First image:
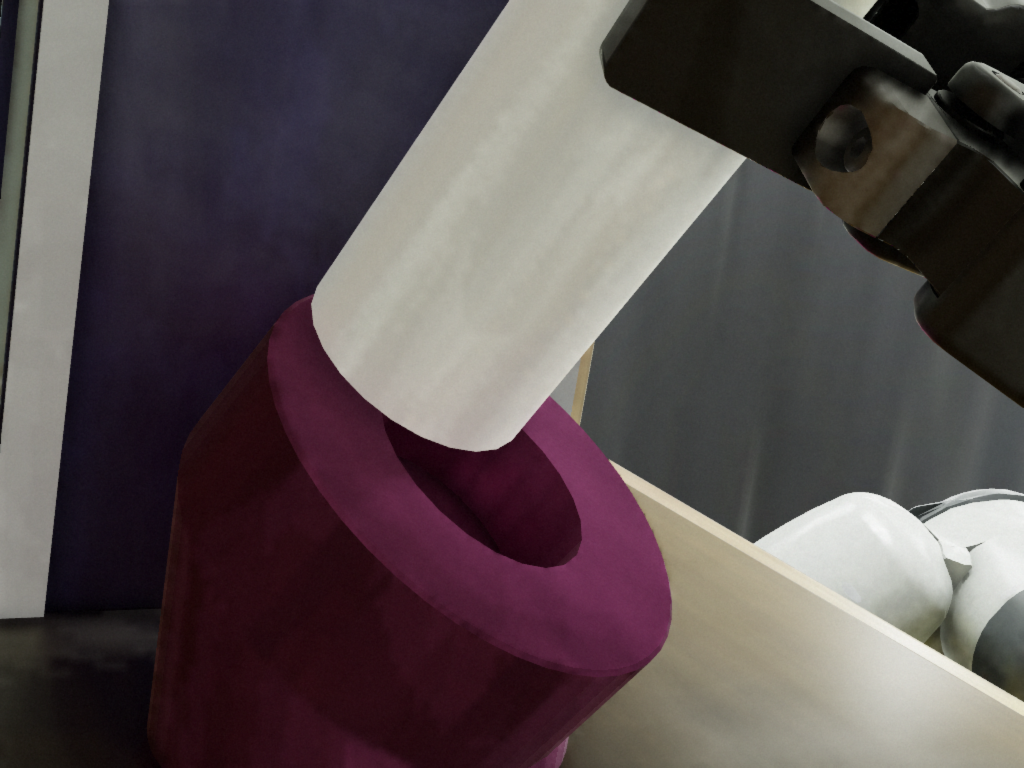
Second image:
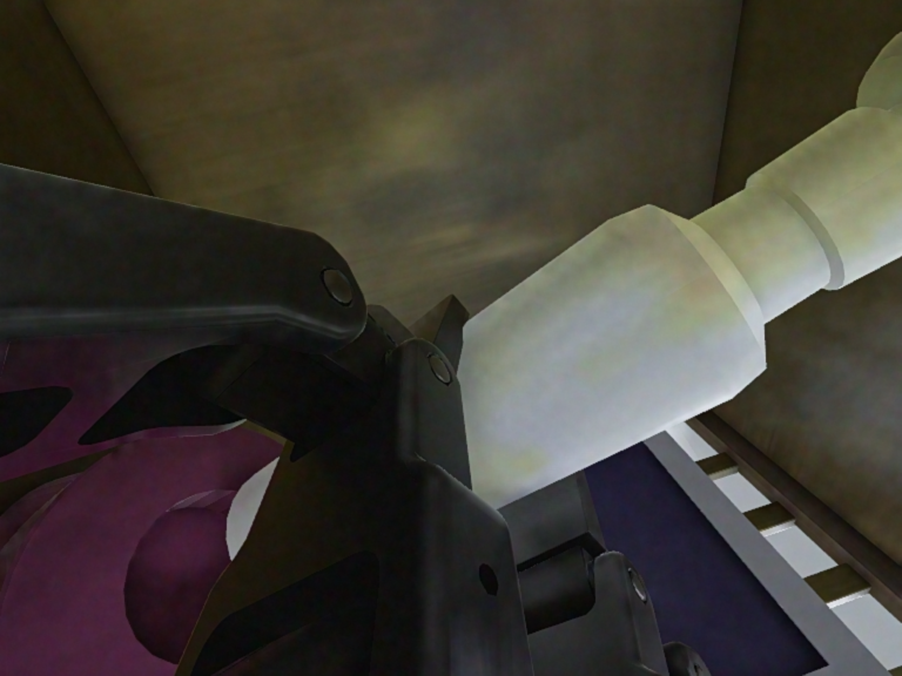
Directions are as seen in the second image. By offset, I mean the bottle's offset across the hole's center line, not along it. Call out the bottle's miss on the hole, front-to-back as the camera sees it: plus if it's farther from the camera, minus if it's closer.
+20 mm
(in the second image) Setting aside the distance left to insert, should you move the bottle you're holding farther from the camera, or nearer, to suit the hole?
Nearer
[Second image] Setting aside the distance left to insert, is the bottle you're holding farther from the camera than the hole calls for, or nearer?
Farther
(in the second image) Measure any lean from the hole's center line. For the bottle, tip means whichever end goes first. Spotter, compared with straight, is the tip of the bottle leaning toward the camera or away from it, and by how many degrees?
Toward the camera, 2°
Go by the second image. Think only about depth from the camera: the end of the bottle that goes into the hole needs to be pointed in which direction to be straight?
Away from the camera
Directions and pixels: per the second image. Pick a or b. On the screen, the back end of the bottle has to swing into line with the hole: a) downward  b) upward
a
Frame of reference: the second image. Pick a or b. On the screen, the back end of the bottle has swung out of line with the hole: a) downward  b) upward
b
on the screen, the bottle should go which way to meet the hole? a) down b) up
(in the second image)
a
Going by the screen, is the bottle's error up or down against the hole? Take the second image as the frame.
The error is up on the screen.
